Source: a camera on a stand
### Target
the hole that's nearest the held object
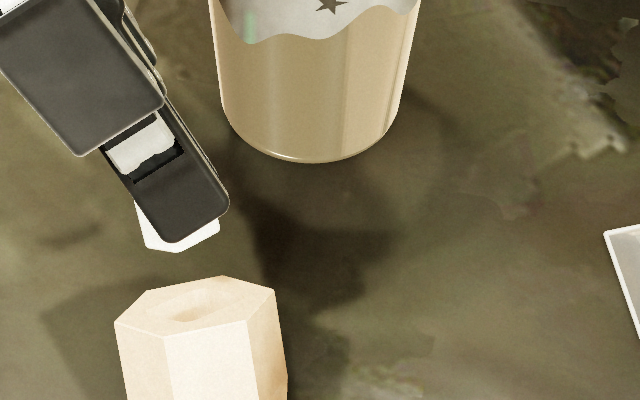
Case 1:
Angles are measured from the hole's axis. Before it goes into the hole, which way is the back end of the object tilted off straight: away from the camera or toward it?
The back end is tilted 4° toward the camera.

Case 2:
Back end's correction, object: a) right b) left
a

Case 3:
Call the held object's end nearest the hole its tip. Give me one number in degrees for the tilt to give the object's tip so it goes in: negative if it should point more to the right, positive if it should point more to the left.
+4°

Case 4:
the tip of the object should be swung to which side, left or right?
left
